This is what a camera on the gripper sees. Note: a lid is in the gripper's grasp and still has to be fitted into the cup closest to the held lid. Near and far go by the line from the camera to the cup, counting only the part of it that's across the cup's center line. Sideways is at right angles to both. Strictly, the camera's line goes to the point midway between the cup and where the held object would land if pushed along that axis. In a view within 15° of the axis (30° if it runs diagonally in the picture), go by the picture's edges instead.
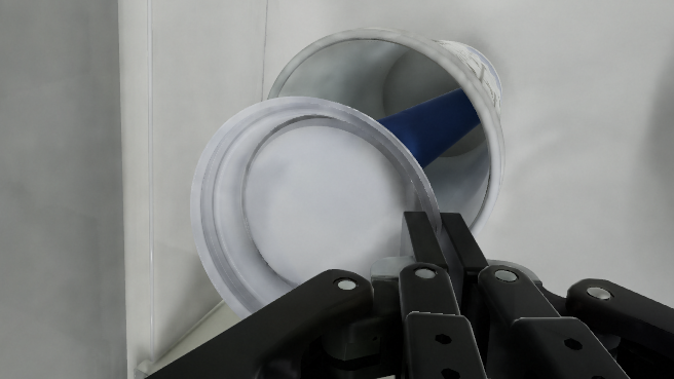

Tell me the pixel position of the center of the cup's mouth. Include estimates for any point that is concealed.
(368, 156)
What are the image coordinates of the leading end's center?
(327, 212)
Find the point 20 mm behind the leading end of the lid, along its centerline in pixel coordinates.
(305, 232)
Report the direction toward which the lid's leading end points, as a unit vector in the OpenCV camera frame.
[0.38, -0.19, 0.91]
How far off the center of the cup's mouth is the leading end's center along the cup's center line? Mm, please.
5.2 mm
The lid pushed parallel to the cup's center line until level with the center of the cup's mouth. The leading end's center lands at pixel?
(333, 207)
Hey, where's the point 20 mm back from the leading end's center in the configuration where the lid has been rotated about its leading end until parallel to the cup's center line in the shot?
(302, 234)
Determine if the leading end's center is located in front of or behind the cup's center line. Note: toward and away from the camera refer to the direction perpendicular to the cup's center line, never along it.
Behind
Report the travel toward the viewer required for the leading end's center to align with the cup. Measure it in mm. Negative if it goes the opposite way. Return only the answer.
24.7
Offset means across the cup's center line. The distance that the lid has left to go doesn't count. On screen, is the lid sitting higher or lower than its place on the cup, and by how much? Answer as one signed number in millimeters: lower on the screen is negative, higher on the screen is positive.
-5.9 mm
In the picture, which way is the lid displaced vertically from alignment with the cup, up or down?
Down
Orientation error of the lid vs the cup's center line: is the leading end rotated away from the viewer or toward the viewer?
Away
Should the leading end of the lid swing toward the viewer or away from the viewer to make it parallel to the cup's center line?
Toward
